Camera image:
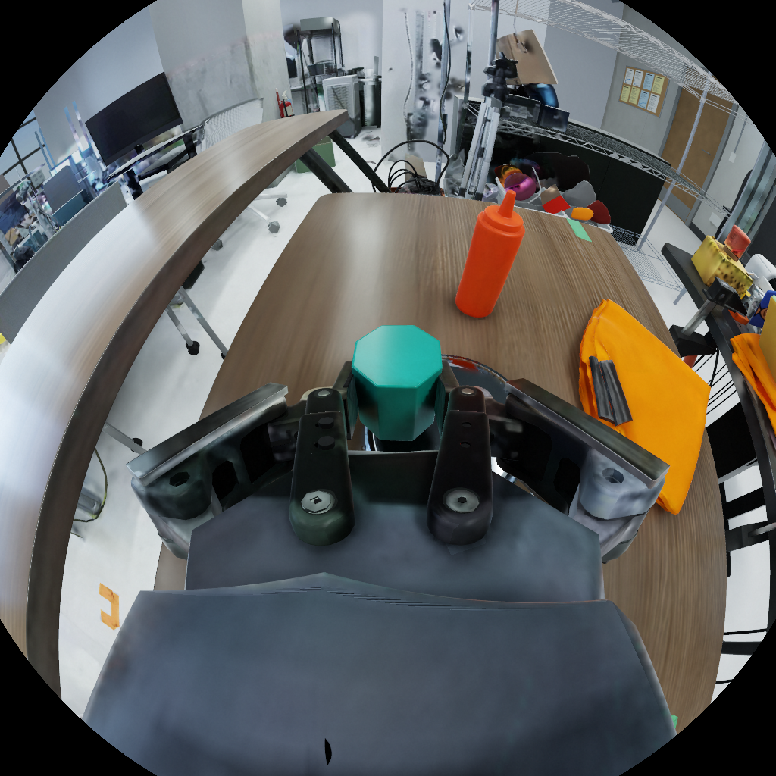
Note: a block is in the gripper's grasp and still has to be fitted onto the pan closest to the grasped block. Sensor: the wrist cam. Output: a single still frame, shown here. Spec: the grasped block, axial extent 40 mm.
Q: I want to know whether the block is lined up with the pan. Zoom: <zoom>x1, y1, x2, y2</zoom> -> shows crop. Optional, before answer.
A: <zoom>110, 180, 530, 600</zoom>
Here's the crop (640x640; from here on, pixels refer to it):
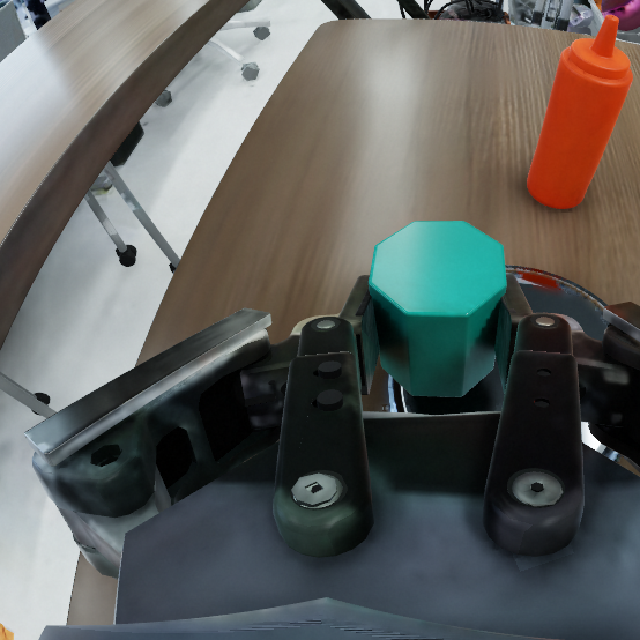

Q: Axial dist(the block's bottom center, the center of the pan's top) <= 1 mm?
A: No

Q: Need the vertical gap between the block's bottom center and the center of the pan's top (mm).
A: 18.7 mm

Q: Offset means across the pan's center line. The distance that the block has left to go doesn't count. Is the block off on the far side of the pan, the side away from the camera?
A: No

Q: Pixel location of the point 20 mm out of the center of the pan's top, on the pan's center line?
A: (531, 346)

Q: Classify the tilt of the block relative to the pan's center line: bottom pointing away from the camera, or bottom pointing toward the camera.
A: Toward

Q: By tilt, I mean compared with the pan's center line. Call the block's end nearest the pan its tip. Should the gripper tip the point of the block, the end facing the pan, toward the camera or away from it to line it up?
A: Away from it

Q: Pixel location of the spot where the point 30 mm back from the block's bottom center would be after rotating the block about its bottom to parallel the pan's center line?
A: (439, 300)

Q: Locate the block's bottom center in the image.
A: (438, 349)

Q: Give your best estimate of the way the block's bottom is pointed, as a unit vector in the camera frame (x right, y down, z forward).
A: [0.02, 0.65, 0.76]

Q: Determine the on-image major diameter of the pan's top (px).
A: 234 px

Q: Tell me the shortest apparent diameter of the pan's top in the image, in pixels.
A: 212 px

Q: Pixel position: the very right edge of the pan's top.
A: (633, 392)

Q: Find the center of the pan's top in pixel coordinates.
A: (521, 370)

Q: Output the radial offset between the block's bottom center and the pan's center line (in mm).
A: 31.4 mm
